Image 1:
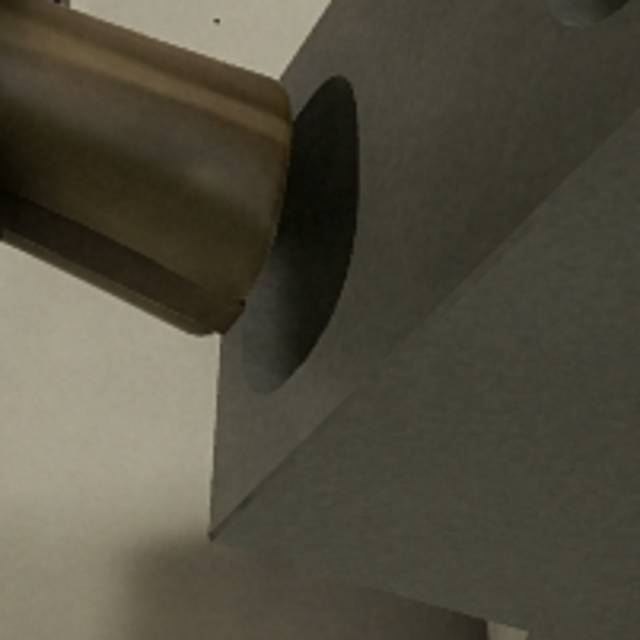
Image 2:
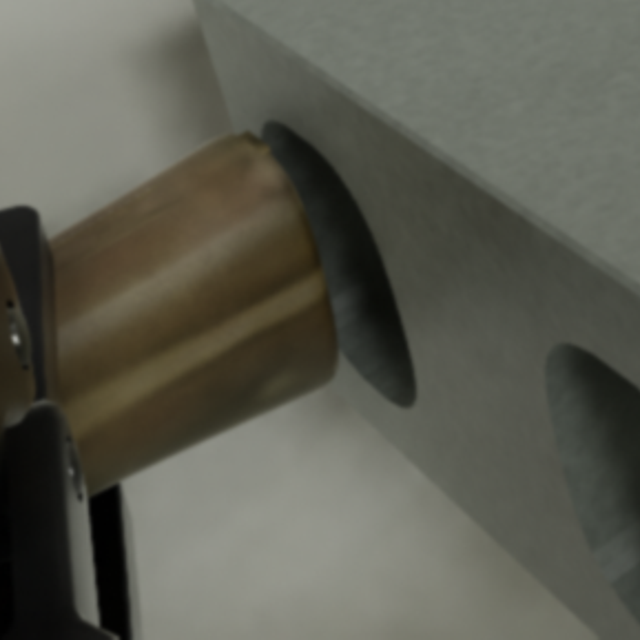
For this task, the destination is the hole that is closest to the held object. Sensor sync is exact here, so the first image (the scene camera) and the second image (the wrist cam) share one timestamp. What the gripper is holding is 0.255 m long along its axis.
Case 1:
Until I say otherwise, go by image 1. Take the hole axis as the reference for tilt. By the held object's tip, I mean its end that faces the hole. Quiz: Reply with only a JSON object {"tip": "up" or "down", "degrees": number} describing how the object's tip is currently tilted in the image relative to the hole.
{"tip": "down", "degrees": 4}

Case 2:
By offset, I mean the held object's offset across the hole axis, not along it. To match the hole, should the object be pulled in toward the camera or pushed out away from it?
Pulled in

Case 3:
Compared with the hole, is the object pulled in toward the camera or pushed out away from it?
Pushed out

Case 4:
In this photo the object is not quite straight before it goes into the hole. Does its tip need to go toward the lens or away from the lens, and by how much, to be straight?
Away from the lens, 2°

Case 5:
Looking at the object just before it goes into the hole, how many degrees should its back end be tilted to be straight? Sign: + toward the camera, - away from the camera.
+2°
